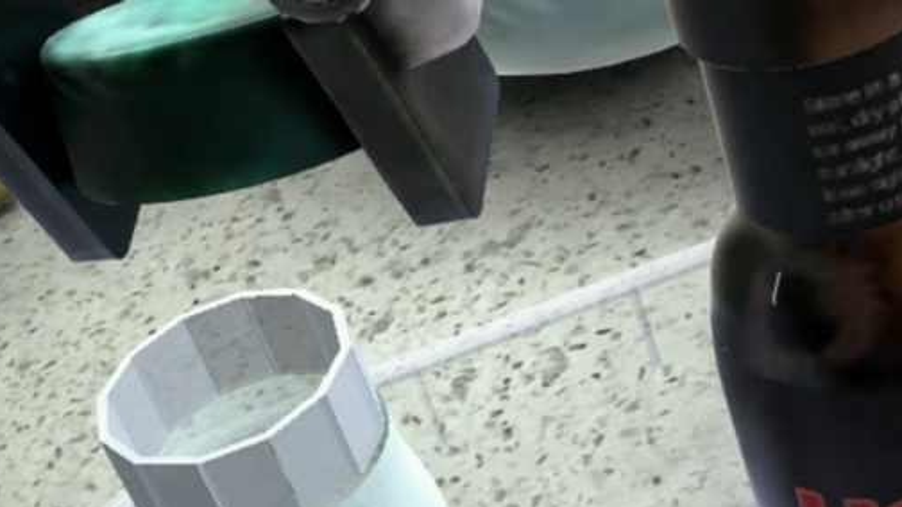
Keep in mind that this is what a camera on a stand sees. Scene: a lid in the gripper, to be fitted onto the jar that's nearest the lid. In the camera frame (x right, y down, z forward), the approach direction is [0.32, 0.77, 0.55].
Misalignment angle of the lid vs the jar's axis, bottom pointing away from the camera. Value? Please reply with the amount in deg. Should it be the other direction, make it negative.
-13
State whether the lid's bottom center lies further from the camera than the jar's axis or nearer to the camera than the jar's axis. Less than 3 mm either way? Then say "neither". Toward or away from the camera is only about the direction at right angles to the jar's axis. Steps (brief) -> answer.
Bottom at x=250, y=143, jar at x=221, y=372
Gap along the axis ≈ 33.1 mm
Pushed straight on, it lands at x=341, y=356
Its miss has a component of 35.5 px nearer to the camera
Scale that way ≈ 4.22 px/mm
Offset = 35.5 / 4.22 = 8.4 mm
Answer: nearer
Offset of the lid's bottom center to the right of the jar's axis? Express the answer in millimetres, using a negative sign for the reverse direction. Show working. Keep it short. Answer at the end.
Bottom at x=250, y=143, jar at x=221, y=372
Gap along the axis ≈ 33.1 mm
Pushed straight on, it lands at x=341, y=356
Its miss has a component of 116.3 px to the right
Scale that way ≈ 7.69 px/mm
Offset = 116.3 / 7.69 = 15.1 mm
Answer: 15.1
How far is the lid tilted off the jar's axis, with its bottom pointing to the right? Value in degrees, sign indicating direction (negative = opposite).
-8
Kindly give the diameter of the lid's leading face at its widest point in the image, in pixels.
351 px
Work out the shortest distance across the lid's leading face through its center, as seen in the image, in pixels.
84 px
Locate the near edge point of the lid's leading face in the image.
x=281, y=182
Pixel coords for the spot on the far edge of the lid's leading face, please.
x=224, y=110
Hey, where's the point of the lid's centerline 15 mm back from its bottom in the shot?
x=216, y=20
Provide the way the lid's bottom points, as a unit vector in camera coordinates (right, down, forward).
[0.24, 0.91, 0.34]
